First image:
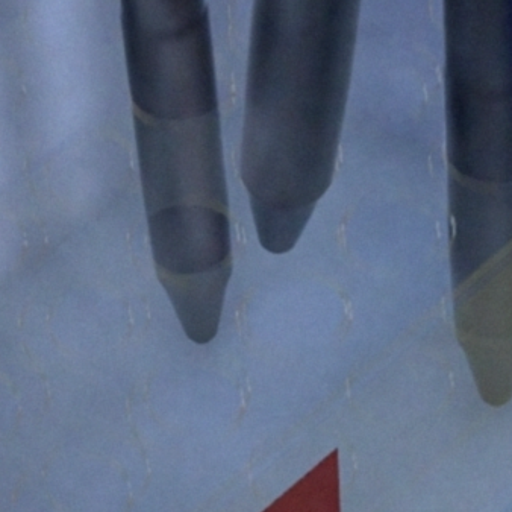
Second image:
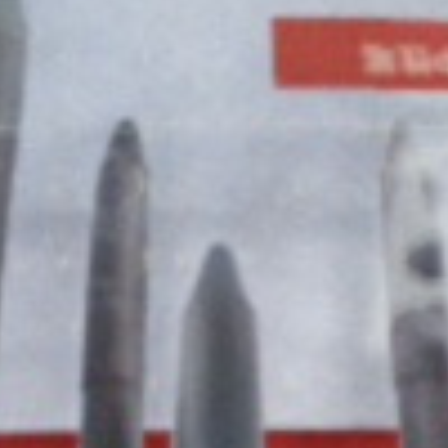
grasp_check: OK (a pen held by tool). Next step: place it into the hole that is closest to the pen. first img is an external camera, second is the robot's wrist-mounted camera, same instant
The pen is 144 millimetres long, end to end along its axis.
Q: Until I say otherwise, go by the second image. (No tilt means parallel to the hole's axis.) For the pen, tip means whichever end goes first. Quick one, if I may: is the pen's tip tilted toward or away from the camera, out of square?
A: Away

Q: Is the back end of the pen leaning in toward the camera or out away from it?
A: toward

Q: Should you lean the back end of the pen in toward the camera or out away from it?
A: away

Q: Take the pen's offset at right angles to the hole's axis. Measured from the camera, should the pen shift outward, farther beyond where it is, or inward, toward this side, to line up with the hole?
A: Inward

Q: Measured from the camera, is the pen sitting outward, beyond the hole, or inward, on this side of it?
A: Outward
